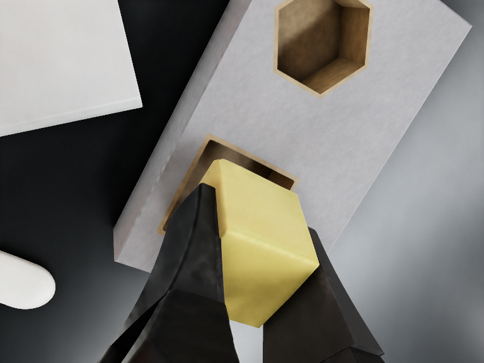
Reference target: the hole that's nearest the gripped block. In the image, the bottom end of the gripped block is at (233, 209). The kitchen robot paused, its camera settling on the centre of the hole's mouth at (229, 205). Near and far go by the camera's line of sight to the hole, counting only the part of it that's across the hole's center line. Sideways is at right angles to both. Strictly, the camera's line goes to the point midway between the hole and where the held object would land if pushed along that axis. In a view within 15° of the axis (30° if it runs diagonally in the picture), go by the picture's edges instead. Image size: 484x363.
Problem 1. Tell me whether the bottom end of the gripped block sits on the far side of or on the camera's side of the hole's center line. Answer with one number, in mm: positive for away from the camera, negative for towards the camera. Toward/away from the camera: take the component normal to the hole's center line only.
-0.9
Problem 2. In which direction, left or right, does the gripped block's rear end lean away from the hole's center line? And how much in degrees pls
Left, 13.4°
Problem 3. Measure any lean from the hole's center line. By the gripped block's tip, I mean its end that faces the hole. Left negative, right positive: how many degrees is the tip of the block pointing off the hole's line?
13.4°
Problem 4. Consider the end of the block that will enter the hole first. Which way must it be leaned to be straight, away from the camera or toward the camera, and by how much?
Away from the camera, 9.6°
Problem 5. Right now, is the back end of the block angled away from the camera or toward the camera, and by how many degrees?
Away from the camera, 9.6 degrees
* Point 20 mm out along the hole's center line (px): (243, 229)
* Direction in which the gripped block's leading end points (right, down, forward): [-0.12, -0.59, 0.80]
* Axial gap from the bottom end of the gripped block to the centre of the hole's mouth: 5.5 mm
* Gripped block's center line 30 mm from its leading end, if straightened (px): (257, 250)
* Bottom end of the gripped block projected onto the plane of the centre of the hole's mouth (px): (229, 203)
